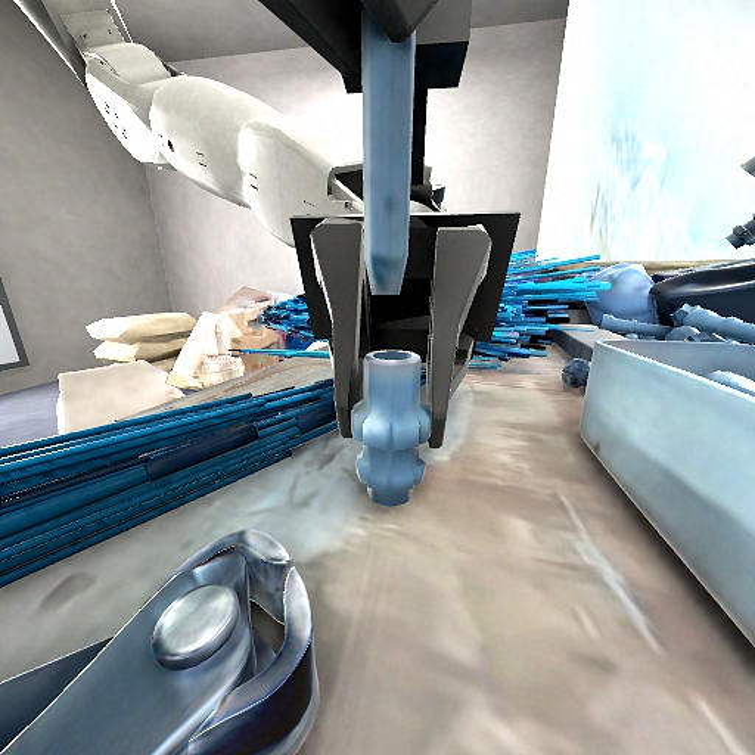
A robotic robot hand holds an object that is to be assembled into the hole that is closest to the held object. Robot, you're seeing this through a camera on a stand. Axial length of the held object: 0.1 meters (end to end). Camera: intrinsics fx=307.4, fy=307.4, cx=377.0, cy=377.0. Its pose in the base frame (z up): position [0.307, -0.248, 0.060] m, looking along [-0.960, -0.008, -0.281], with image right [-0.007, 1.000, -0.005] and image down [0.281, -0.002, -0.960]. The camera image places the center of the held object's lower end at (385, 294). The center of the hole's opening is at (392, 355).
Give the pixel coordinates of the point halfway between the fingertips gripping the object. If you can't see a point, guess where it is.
(392, 39)
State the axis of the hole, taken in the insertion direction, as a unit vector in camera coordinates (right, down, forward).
[0.00, 0.96, 0.28]
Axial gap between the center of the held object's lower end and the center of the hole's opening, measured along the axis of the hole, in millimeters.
15.7 mm
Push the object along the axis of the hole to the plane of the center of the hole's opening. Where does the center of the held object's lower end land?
(385, 356)
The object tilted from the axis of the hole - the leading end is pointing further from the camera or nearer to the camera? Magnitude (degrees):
0 degrees
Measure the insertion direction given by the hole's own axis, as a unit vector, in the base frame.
[0.00, 0.00, -1.00]
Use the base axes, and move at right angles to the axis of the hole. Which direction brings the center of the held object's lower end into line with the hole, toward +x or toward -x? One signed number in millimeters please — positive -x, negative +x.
1.5
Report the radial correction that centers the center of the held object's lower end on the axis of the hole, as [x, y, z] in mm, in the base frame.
[-1.5, 1.8, 0.0]
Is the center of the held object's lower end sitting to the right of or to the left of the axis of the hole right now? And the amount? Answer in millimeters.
Left, 1.8 mm
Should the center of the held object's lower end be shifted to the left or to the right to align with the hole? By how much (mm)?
Right, 1.8 mm
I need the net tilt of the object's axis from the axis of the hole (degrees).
1 degree
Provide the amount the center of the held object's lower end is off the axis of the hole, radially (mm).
2.4 mm
